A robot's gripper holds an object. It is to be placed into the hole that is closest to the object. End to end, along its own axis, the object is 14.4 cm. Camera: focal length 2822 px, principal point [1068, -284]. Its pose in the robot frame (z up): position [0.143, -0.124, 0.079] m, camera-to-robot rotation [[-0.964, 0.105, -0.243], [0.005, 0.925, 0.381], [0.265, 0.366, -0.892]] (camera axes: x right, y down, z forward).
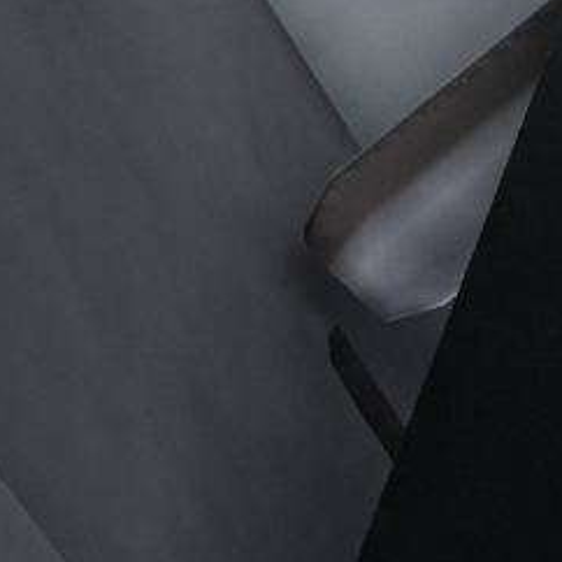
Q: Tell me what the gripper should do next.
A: Tilt the object's back end 13° toward the bottom of the picture and 2° away from the viewer, pivoting on its leading end. Move the object 6 mm toward the bottom of the picture and 4 mm away from the viewer. Then push it straight in.
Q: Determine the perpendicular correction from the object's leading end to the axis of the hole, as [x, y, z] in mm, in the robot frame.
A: [-2.7, 6.9, -0.3]
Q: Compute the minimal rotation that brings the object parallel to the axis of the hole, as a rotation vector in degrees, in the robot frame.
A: [-2, 5, -12]
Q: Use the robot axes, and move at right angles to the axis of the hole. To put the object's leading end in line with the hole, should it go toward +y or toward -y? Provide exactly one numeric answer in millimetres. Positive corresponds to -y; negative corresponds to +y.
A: -7
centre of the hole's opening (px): [379, 414]
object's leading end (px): [343, 268]
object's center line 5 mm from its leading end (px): [438, 192]
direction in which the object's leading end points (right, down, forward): [-0.78, 0.63, -0.07]
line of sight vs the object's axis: 76°
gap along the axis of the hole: 2 mm
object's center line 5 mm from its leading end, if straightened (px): [453, 214]
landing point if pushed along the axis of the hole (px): [296, 291]
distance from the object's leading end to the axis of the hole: 7 mm
